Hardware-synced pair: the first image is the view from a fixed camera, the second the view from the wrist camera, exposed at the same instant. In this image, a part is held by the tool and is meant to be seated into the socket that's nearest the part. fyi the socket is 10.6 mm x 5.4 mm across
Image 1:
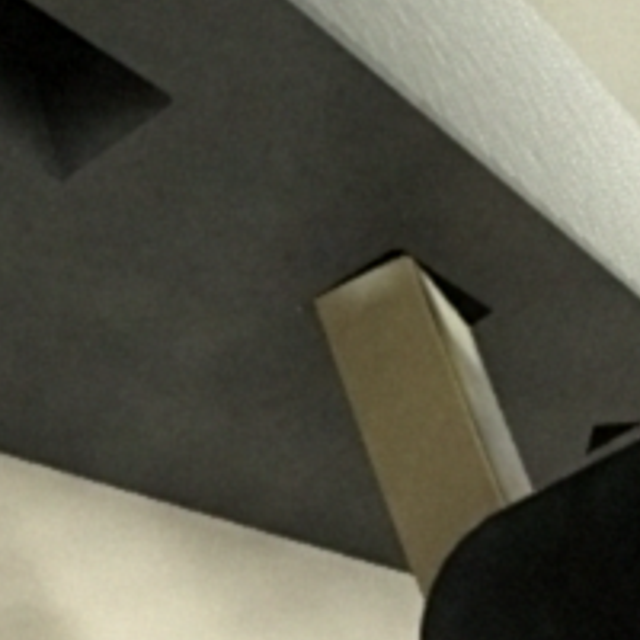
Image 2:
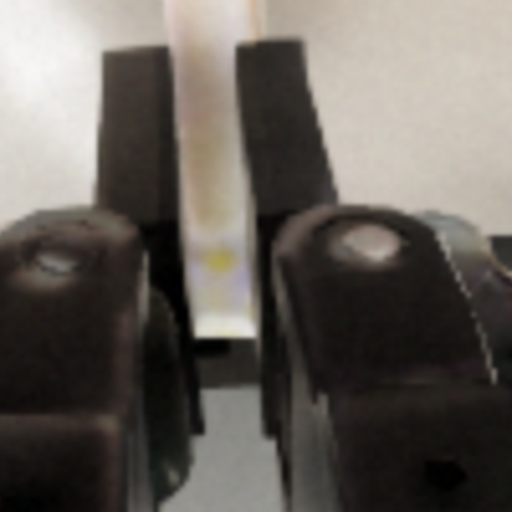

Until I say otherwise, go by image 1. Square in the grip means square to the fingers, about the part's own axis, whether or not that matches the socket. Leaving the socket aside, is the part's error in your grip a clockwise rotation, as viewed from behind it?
Yes
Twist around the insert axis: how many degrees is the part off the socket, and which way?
11°, clockwise
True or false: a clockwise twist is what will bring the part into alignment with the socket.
False
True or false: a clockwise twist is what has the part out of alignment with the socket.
True
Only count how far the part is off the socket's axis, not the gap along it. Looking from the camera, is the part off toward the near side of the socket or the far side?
Near side
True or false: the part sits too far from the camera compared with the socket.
False
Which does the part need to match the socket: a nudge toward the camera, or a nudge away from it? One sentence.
It needs a nudge away from the camera.
